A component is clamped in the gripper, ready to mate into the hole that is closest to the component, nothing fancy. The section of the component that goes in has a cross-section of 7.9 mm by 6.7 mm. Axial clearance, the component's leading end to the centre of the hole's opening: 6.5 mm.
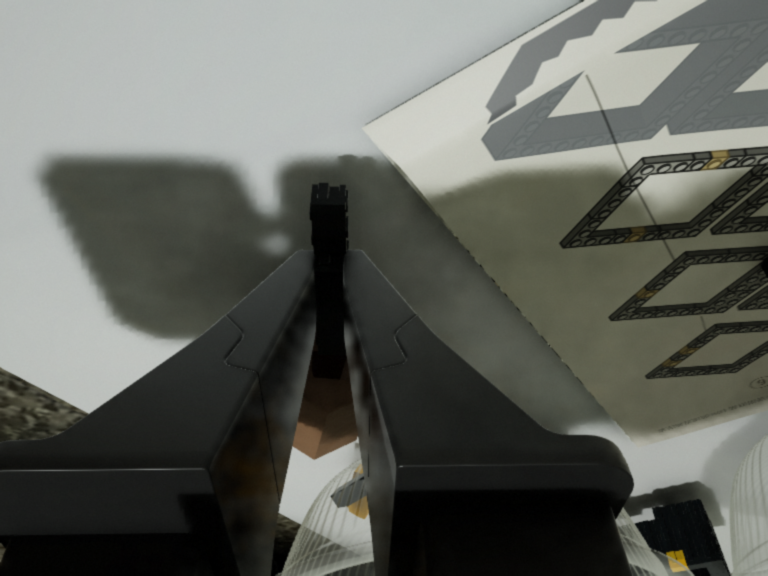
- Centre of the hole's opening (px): [329, 365]
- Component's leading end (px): [333, 344]
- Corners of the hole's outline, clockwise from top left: [312, 350], [347, 354], [347, 380], [311, 377]
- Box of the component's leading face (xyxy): [318, 334, 347, 355]
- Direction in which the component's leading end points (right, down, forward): [-0.03, 0.70, 0.71]
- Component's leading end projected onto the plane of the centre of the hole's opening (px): [329, 359]
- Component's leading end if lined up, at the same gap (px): [333, 350]
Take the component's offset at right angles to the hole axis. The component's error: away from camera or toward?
Away from the camera.
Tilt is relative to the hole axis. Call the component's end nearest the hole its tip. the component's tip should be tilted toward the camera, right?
no
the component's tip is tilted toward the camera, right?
yes
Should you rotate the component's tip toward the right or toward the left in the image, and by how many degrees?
Toward the left, 11°
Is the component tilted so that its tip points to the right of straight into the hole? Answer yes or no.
yes
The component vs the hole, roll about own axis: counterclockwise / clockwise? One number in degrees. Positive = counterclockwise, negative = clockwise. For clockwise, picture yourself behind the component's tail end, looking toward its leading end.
-1
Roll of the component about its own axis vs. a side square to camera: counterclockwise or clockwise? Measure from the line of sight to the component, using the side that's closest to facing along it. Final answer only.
Clockwise
